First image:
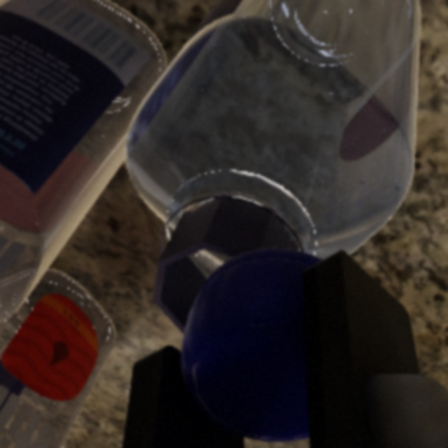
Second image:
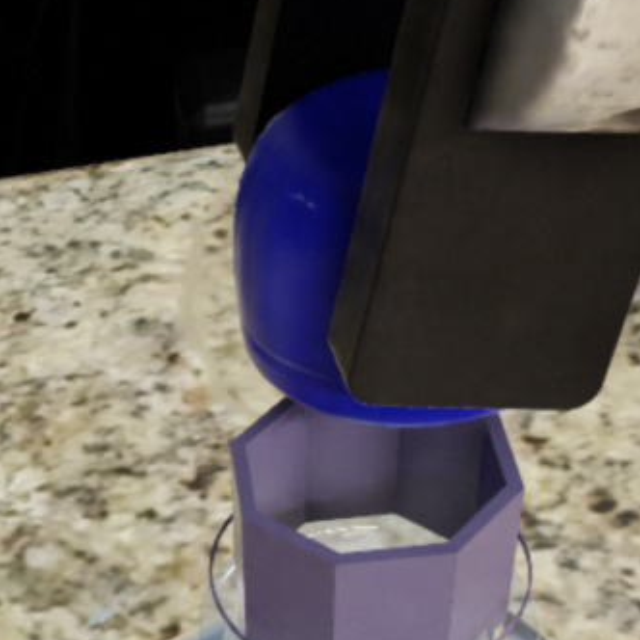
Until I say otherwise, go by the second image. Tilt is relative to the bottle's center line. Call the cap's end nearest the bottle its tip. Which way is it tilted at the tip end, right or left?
right

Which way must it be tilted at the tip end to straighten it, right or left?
left

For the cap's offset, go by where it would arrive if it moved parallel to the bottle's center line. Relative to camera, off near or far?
Far

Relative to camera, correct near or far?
Near

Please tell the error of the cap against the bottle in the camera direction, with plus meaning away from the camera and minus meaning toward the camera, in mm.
+13.2 mm

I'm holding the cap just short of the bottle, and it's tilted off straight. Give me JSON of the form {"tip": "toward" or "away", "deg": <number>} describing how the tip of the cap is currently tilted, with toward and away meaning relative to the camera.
{"tip": "toward", "deg": 3}

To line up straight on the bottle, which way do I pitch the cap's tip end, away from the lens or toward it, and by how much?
Away from the lens, 3°

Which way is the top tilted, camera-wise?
Away from the camera.

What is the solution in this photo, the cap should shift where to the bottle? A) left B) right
A
